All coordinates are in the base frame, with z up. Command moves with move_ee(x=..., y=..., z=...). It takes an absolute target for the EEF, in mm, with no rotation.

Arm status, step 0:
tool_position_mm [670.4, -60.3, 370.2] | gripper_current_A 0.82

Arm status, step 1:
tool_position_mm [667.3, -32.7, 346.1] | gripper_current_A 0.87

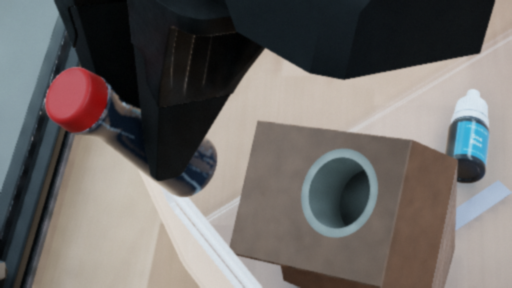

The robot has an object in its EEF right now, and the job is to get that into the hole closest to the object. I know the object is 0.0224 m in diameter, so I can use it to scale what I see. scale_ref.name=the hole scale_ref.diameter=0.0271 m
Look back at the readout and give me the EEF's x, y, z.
[667.3, -32.7, 346.1]
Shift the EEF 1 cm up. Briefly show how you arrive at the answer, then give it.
Now at [667.3, -32.7, 346.1]
Move by [0.0, 0.0, 10.0]
x: 667.3 + 0.0 = 667.3
y: -32.7 + 0.0 = -32.7
z: 346.1 + 10.0 = 356.1
Answer: move_ee(x=667.3, y=-32.7, z=356.1)
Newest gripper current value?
0.87 A
